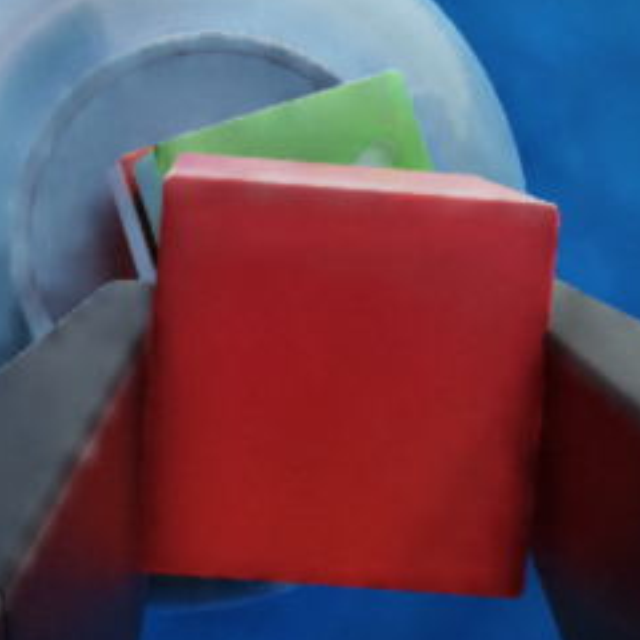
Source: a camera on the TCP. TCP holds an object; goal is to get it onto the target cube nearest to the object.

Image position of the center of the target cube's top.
(322, 235)
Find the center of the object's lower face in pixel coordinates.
(316, 316)
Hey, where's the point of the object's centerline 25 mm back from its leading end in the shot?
(341, 376)
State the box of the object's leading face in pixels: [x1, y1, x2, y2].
[153, 151, 480, 478]
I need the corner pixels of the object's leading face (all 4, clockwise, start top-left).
(177, 151), (480, 175), (453, 478), (153, 455)
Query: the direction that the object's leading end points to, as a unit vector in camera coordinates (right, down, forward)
[-0.02, -0.05, 1.00]
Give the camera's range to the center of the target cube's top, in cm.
13.8 cm
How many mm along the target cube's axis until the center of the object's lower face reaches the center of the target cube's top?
Can't tell exactly from nearly end-on: roughly 11 to 26 mm. A side view would settle it.
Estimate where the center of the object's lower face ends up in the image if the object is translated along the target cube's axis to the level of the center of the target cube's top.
(288, 311)
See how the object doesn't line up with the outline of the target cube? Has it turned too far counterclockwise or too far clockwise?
clockwise
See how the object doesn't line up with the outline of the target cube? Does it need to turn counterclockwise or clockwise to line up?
counterclockwise
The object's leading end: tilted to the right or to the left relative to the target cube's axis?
Right
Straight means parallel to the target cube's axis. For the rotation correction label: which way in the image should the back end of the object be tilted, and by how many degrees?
Right, 8°
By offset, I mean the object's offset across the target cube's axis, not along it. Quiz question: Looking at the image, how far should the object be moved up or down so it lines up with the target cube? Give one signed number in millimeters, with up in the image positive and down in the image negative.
+8.2 mm
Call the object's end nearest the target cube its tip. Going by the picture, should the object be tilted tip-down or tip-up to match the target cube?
tip-down
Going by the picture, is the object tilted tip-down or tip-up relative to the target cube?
tip-up
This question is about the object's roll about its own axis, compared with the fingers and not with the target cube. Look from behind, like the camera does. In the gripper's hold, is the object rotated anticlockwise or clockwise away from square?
It's rotated clockwise by 6 degrees.
